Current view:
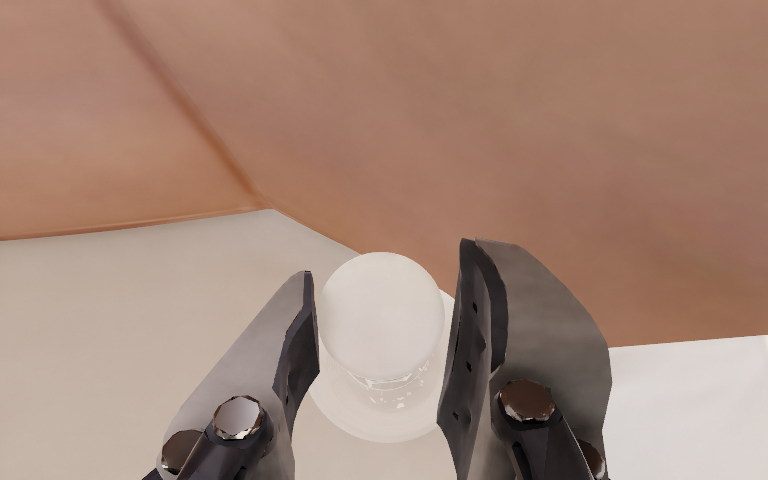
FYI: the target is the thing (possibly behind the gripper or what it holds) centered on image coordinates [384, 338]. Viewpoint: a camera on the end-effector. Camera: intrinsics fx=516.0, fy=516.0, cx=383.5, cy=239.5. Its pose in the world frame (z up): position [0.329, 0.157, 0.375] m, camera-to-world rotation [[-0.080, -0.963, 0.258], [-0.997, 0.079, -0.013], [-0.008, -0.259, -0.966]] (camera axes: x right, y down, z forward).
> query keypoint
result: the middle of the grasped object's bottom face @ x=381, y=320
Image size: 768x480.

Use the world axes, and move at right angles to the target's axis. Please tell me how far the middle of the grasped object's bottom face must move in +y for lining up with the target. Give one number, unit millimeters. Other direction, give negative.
-0.5
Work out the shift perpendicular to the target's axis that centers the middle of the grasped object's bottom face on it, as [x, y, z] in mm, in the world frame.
[-4.5, -0.5, 0.0]
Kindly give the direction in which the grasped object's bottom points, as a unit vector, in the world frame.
[0.02, -0.01, -1.00]
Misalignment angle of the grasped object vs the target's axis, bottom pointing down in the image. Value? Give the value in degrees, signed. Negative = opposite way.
-1
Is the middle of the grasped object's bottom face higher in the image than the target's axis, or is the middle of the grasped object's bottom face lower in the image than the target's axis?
Higher
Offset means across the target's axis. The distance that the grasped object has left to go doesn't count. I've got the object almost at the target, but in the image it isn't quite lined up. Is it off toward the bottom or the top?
top
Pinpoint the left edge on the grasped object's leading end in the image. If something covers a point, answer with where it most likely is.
x=322, y=320
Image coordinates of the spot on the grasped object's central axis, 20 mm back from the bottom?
x=380, y=312
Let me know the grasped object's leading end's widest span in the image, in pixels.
119 px
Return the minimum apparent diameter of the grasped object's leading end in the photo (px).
117 px
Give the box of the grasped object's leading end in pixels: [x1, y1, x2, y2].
[323, 263, 439, 380]
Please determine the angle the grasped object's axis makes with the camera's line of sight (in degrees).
5°
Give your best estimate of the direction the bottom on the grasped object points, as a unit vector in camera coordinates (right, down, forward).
[0.01, 0.24, 0.97]
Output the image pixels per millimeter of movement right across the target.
3.5
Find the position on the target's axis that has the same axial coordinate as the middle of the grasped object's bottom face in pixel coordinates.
x=384, y=336
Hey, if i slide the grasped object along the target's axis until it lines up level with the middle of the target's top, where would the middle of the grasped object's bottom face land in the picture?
x=381, y=323
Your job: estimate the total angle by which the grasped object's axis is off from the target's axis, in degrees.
1°
